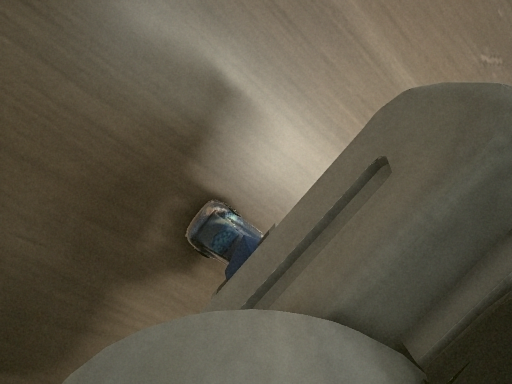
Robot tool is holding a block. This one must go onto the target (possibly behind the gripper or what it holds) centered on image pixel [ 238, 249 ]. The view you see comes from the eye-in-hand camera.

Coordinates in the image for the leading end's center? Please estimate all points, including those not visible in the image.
(253, 259)

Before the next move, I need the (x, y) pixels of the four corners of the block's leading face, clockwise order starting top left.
(243, 234), (282, 248), (262, 283), (224, 271)

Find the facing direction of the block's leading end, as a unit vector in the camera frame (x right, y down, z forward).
[-0.19, -0.33, 0.92]

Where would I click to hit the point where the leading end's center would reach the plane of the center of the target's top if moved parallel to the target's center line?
(247, 251)

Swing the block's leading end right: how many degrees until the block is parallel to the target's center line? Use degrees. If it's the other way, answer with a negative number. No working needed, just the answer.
-7

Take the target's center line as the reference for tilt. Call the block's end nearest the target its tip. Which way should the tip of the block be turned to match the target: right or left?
Left

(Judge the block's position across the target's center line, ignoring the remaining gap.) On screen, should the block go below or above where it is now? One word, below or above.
above

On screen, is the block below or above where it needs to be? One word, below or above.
below

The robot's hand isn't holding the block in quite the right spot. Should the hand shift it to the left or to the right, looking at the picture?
It should shift it to the left.
